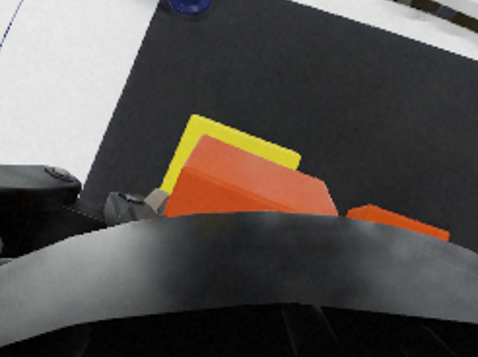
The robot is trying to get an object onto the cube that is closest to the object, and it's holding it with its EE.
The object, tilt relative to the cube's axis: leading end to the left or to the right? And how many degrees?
Unclear from this view: somewhere between 29.0° left and 11.0° right. A closer look or another angle would help.

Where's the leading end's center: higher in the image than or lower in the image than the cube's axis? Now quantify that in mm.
Lower, 11 mm

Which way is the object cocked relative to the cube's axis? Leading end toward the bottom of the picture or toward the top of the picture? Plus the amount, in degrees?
Can't tell exactly from this view: somewhere between 34.0° up and 6.0° down. A closer look or another angle would help.
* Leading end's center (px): (239, 214)
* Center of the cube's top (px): (224, 188)
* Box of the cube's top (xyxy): [145, 112, 302, 266]
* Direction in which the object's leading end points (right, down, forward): [0.06, -0.03, 1.00]

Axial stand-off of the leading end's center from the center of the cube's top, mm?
Hard to tell when looking along the axis: roughly 3 to 24 mm. A side view would help.
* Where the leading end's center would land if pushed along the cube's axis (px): (239, 215)
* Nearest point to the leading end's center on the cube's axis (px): (223, 185)
